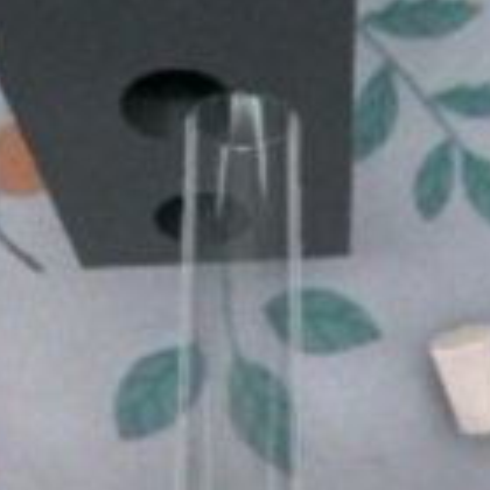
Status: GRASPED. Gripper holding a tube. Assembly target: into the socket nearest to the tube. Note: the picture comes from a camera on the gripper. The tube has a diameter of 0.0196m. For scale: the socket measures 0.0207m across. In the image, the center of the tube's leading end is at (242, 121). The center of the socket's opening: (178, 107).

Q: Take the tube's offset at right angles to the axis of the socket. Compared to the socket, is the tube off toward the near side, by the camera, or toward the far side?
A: Toward the near side, 2.1 mm.
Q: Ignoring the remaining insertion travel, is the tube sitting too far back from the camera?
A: No.
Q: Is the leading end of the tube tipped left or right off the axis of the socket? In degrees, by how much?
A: 0.4° right
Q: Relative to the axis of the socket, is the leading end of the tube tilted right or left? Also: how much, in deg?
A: 0.4° right
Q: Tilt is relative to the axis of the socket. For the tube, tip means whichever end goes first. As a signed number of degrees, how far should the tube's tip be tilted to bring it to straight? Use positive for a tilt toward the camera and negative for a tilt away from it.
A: -9.5°
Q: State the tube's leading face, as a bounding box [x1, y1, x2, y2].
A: [186, 92, 298, 147]
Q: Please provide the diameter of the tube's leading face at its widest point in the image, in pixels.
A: 111
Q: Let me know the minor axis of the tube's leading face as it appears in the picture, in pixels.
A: 55
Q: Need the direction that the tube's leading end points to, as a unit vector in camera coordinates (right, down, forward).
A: [0.01, -0.95, 0.31]
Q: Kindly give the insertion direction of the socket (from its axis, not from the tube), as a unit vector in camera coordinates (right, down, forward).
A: [0.00, -0.89, 0.46]
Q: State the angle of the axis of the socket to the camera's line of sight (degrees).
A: 51.1
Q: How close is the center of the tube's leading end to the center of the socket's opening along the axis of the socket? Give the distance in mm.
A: 4.5 mm
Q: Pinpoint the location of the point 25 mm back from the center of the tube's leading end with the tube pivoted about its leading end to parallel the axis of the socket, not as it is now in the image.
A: (243, 243)
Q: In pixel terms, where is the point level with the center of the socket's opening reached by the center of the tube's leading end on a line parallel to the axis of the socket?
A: (242, 101)
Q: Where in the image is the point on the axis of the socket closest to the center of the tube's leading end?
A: (177, 127)
